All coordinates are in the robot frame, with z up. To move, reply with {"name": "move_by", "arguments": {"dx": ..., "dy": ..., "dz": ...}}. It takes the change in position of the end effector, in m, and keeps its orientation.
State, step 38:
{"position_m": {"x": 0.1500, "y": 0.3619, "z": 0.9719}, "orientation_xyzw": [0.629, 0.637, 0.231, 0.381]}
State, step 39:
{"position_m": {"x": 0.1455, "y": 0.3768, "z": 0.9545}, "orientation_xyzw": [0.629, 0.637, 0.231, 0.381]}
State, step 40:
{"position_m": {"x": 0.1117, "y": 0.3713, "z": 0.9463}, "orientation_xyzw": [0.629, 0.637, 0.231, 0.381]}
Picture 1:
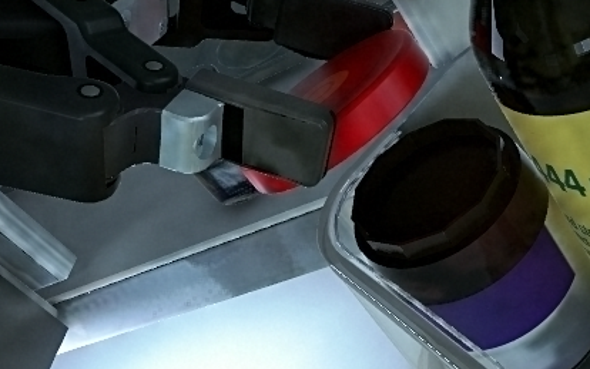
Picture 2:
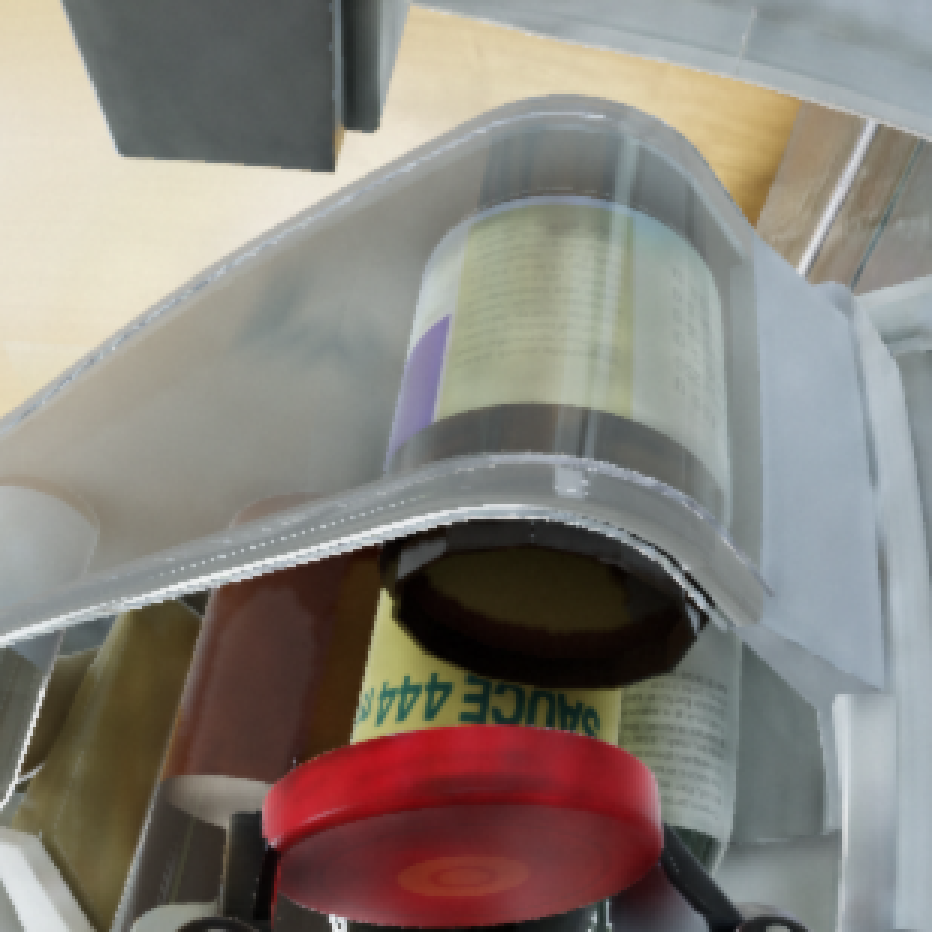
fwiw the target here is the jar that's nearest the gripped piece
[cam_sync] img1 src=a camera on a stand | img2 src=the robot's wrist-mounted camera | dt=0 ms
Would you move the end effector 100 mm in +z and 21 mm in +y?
{"name": "move_by", "arguments": {"dx": 0.0000, "dy": 0.0210, "dz": 0.1000}}

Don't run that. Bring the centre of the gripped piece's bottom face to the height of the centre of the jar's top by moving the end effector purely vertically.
{"name": "move_by", "arguments": {"dx": 0.0000, "dy": 0.0000, "dz": -0.0389}}

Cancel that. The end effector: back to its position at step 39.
{"name": "move_by", "arguments": {"dx": 0.0338, "dy": 0.0055, "dz": 0.0082}}
